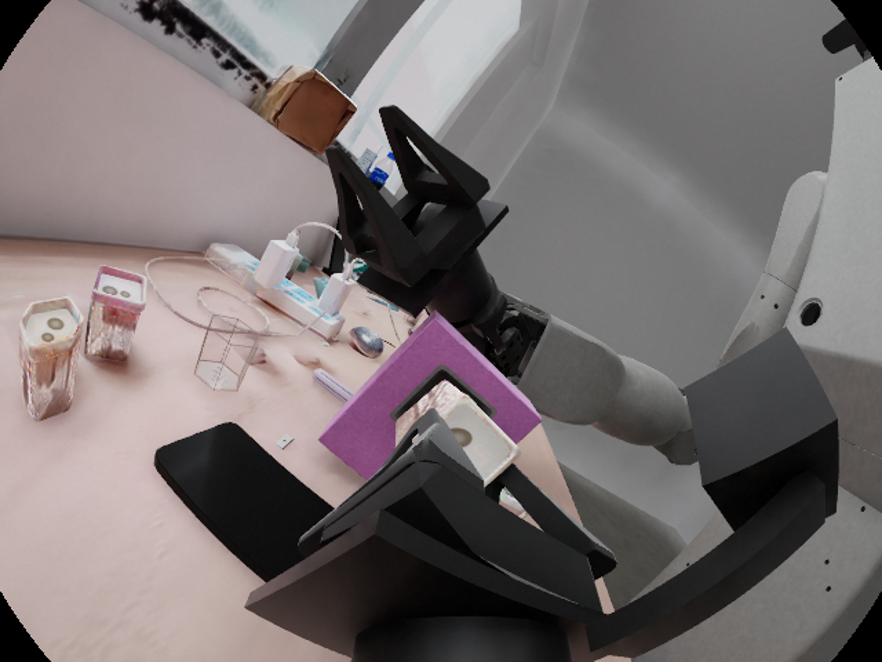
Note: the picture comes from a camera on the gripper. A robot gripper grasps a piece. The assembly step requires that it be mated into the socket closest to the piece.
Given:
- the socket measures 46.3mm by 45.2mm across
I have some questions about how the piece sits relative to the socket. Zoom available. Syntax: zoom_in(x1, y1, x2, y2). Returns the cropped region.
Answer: zoom_in(350, 290, 530, 470)
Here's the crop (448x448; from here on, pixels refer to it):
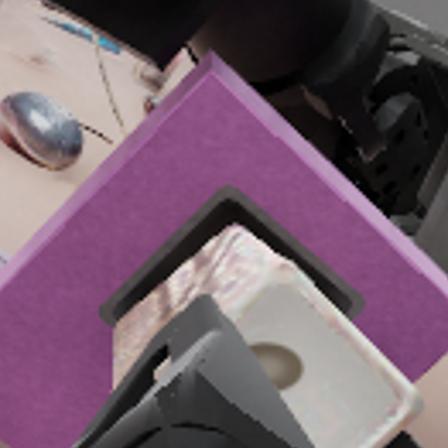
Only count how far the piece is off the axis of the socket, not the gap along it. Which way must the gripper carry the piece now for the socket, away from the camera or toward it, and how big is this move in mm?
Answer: Away from the camera, 7.4 mm.
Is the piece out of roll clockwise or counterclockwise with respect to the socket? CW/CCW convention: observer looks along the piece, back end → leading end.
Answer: Clockwise
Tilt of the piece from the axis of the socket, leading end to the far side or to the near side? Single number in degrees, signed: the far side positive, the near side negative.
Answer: 6
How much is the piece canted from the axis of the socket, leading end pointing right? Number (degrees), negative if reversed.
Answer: -10
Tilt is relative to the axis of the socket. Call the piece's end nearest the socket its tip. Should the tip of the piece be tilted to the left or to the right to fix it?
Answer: The tip should be tilted to the right.
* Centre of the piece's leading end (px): (226, 327)
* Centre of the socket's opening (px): (232, 309)
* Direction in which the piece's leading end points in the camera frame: [-0.18, -0.08, 0.98]
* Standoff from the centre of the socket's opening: 0.0263 m
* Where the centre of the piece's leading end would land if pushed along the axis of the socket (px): (225, 284)
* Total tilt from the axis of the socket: 11°
